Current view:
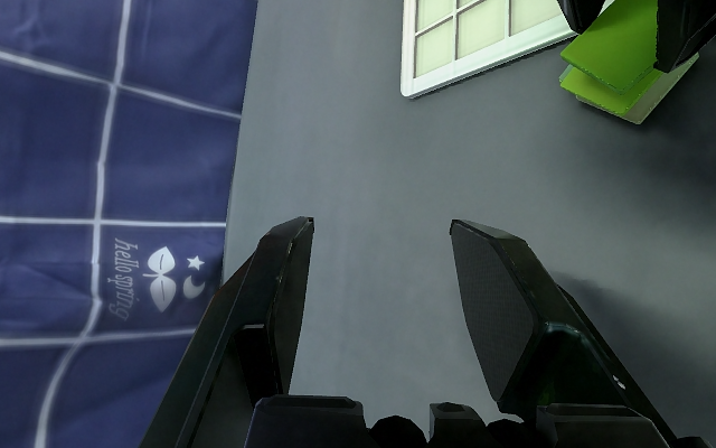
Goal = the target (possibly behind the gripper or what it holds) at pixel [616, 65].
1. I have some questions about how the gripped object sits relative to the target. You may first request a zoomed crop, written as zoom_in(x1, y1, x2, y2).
zoom_in(486, 0, 716, 230)
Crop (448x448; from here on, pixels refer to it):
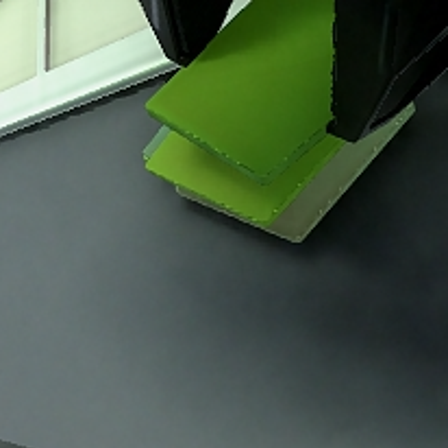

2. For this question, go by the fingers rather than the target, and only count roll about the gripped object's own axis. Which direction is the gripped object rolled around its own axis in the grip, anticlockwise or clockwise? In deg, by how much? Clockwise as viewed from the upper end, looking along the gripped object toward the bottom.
0 deg

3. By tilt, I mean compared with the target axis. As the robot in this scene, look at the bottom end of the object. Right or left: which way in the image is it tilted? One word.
left

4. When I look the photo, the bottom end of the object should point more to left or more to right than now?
right

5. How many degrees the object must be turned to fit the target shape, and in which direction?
7° counterclockwise

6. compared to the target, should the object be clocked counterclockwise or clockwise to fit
counterclockwise

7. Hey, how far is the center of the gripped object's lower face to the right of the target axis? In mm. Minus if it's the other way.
5

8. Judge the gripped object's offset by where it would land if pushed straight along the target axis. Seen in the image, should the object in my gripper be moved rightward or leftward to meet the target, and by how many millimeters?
Leftward, 5 mm

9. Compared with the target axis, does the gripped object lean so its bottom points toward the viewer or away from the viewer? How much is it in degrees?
5 deg toward

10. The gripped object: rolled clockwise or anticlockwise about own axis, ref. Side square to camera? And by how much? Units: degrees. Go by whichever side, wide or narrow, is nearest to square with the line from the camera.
35 deg anticlockwise

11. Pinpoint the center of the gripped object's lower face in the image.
(275, 82)

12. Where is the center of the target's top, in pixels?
(255, 127)

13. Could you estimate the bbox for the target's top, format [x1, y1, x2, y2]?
[141, 32, 398, 225]

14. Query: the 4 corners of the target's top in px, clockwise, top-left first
(246, 32), (398, 75), (263, 225), (141, 167)

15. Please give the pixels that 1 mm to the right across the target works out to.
7.3

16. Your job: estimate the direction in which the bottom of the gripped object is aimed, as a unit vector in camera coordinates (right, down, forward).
[0.67, 0.21, 0.71]

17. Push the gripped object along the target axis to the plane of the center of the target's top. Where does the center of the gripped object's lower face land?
(291, 113)

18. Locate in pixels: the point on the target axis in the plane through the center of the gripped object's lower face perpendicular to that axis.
(236, 97)
